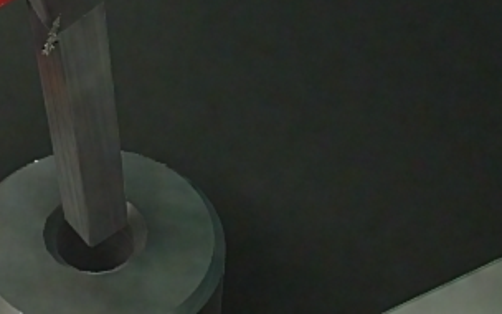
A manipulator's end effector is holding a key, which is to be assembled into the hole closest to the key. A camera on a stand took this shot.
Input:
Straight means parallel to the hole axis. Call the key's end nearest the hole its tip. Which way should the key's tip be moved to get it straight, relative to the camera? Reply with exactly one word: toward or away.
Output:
toward

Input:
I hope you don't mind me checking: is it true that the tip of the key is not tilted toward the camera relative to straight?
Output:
Yes

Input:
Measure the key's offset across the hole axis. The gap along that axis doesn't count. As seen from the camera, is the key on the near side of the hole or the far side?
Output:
near

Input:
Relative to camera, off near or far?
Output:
Near

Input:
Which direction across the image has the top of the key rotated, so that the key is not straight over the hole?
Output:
Left
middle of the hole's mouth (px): (95, 232)
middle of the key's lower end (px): (97, 222)
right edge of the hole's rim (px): (144, 231)
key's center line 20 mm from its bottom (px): (85, 141)
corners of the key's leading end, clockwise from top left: (63, 219), (102, 194), (131, 224), (91, 250)
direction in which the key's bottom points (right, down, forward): [0.10, 0.76, 0.64]
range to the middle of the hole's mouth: 18.5 cm
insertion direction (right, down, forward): [0.02, 0.81, 0.58]
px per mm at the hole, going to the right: 5.9
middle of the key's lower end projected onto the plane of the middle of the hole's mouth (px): (97, 243)
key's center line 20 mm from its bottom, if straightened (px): (95, 132)
